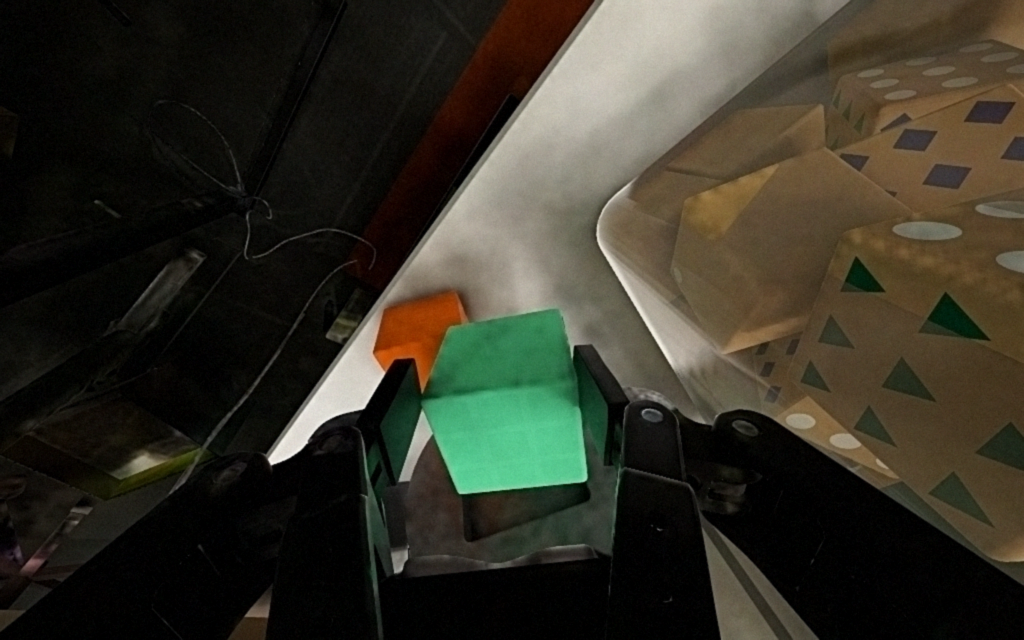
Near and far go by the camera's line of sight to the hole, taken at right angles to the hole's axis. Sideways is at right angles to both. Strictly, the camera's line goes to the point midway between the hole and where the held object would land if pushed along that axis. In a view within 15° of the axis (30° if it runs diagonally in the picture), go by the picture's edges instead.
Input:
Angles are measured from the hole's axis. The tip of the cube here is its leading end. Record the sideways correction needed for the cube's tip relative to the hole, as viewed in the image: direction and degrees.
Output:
Right, 5°
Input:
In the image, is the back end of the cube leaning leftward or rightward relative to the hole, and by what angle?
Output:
Rightward, 5°
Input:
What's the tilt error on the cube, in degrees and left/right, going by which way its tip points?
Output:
5° left
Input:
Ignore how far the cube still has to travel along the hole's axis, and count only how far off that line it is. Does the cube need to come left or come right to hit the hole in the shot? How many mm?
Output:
Left, 7.9 mm
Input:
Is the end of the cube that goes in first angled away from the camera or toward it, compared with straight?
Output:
toward
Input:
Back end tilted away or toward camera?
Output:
away
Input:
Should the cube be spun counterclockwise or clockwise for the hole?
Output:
Counterclockwise
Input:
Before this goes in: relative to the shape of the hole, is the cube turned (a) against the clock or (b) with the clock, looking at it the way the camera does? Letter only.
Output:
b
